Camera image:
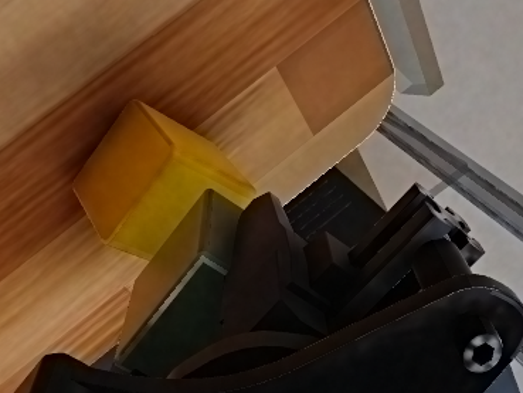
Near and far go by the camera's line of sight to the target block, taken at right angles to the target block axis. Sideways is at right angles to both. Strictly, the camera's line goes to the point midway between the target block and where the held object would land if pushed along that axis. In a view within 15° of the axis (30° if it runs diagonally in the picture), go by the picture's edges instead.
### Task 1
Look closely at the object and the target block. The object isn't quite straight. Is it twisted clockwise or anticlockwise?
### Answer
anticlockwise
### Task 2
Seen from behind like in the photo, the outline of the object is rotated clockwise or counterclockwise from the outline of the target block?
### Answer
counterclockwise
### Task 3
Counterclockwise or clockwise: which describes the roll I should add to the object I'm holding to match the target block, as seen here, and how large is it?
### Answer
Clockwise, 2.7°.
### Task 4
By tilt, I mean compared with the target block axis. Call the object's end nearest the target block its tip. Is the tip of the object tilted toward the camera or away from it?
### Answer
away
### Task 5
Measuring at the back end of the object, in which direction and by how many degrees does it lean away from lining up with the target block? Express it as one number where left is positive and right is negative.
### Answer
+18.0°
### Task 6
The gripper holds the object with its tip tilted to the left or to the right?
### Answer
The tip is tilted to the right.
